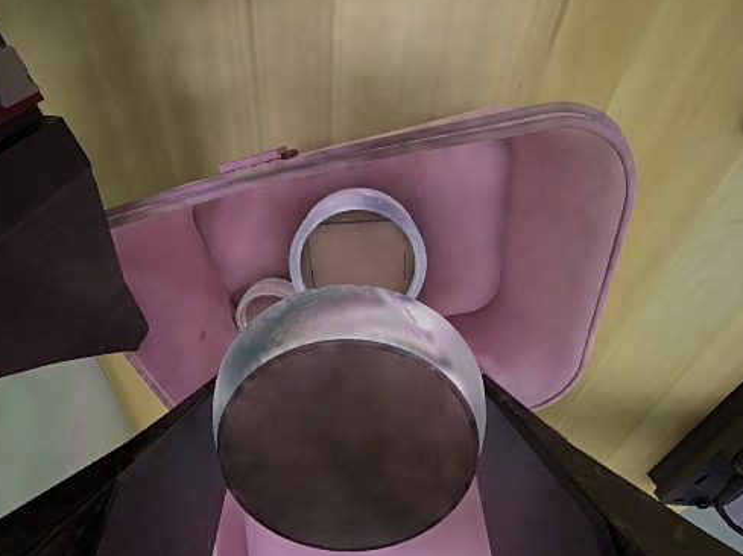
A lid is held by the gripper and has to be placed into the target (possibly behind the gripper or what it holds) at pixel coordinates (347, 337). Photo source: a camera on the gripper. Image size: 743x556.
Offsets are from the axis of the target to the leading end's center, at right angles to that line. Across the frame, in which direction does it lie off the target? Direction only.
right

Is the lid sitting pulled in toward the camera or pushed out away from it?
Pulled in toward the camera, 1.2 mm.

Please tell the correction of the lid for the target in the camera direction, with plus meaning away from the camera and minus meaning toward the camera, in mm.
+1.2 mm

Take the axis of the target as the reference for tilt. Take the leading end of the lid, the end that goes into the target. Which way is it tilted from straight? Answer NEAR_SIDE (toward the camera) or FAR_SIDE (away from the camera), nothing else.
FAR_SIDE

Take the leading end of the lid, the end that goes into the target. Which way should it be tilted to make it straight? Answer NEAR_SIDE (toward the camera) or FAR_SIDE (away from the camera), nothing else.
NEAR_SIDE

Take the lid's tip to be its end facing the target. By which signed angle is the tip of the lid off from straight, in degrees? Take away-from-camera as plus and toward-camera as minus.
+14.1°
